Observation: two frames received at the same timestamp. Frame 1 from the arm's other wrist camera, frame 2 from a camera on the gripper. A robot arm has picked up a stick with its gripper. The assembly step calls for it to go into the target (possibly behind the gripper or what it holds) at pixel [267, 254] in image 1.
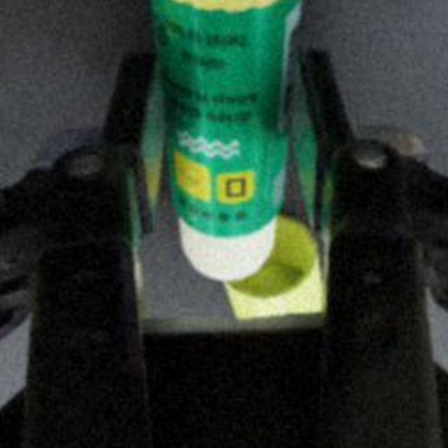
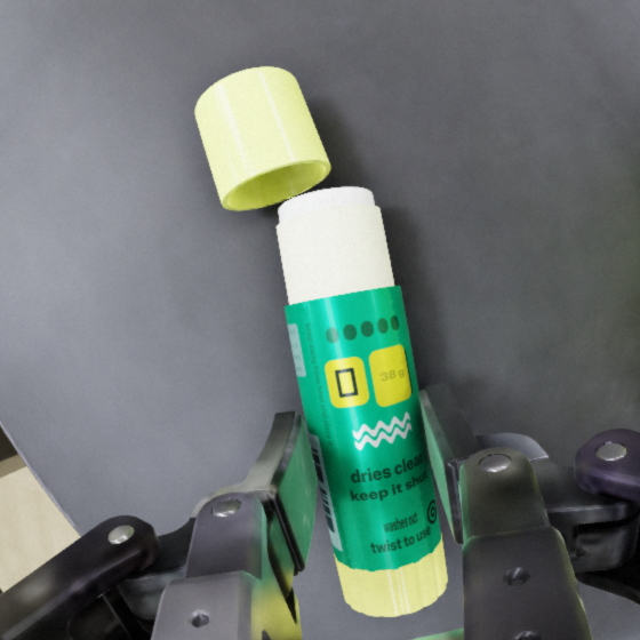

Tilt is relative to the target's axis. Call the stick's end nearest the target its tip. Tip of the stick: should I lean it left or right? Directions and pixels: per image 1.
Right.
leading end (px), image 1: (228, 245)
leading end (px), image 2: (325, 200)
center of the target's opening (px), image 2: (277, 187)
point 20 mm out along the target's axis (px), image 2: (301, 256)
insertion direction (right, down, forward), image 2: [-0.35, -0.94, 0.04]
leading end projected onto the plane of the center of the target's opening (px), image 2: (313, 171)
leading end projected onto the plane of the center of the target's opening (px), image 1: (233, 261)
